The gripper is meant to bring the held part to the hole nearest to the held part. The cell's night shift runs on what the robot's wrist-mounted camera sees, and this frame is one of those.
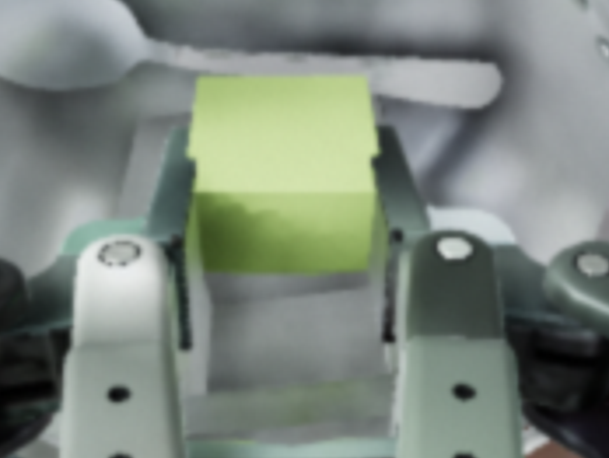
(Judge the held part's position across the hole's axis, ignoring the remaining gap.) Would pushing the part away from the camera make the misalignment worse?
Yes
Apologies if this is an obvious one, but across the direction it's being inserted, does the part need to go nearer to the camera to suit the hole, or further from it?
nearer
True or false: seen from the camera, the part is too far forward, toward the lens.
False
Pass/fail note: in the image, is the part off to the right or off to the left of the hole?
Off to the right
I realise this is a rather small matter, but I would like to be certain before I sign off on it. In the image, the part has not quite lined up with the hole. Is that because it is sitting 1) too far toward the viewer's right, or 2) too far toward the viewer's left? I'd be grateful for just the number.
1
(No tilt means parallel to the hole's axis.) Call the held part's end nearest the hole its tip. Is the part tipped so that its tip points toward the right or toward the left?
Its tip points toward the left.
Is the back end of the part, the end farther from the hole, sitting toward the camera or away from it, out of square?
Toward the camera
